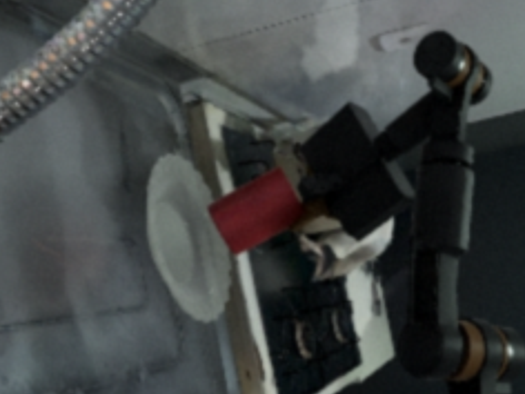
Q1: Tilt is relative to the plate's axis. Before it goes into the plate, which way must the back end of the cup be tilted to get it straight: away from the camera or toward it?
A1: The back end must be tilted 15.1° toward the camera.

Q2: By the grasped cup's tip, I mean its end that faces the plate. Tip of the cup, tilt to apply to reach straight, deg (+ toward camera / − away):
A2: -15.1°

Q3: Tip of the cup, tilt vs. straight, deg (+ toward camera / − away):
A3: 15.1°

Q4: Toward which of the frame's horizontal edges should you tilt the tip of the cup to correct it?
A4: Toward the top edge
